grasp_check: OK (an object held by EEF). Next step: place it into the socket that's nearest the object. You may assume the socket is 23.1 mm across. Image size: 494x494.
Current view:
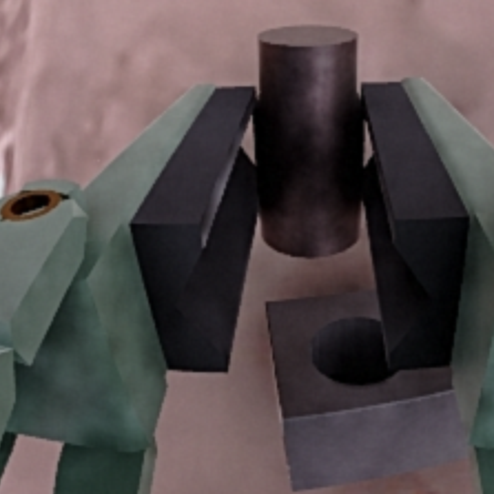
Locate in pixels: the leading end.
(311,228)
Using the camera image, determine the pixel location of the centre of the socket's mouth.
(358,349)
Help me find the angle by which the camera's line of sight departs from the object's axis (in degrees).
57 deg
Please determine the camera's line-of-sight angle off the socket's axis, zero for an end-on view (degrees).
45 deg
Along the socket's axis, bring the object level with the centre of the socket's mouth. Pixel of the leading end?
(316,355)
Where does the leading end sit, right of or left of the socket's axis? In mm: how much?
Left, 10 mm
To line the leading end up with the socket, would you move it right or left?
Right
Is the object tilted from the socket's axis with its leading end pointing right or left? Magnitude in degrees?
0 deg
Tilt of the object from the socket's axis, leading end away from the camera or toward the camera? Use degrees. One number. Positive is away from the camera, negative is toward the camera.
1
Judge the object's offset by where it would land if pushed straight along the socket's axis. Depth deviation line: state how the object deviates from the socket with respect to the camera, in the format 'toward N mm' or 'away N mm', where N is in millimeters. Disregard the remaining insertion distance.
toward 2 mm
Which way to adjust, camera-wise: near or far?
Far.
